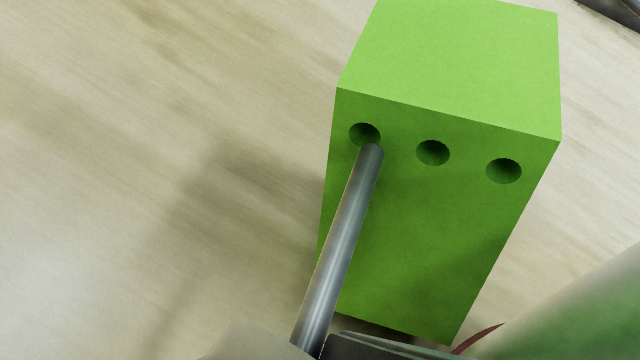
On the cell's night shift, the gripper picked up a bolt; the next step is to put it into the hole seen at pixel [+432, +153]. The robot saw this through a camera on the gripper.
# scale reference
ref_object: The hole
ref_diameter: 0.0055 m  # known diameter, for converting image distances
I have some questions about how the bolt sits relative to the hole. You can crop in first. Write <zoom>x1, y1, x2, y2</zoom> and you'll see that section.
<zoom>300, 70, 530, 300</zoom>
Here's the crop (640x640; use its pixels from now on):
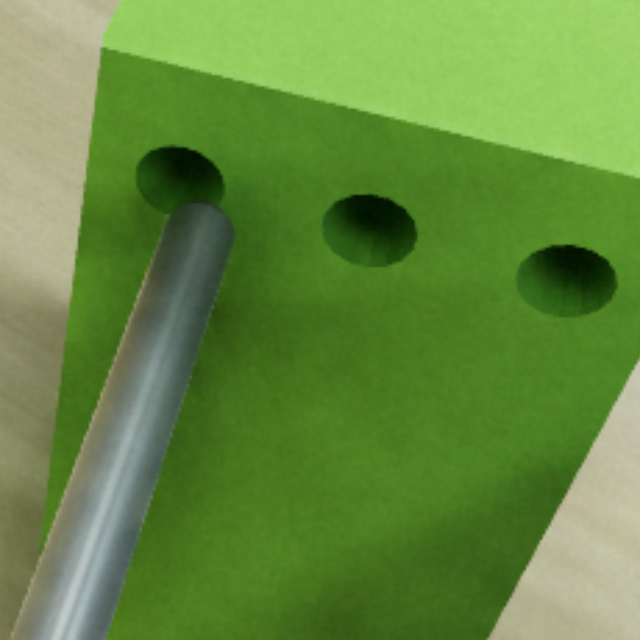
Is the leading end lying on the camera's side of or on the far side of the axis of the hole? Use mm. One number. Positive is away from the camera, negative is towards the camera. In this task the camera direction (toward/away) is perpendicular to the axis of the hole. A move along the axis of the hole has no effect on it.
1.5
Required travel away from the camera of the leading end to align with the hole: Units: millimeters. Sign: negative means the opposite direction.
-1.5
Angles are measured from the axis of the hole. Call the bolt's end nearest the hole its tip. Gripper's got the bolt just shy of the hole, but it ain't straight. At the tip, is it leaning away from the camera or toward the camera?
Toward
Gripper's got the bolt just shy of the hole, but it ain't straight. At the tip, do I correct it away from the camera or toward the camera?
Away
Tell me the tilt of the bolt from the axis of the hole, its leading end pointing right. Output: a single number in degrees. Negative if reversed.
0
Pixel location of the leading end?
(204, 219)
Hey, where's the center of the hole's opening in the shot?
(368, 231)
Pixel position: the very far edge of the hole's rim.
(357, 265)
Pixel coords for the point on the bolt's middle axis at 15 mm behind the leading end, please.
(138, 408)
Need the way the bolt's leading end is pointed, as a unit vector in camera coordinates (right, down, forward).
[0.30, -0.71, 0.64]
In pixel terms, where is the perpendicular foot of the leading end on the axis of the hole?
(366, 243)
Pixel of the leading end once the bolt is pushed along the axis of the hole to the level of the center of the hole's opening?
(208, 207)
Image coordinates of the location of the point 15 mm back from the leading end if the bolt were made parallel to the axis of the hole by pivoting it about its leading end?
(142, 398)
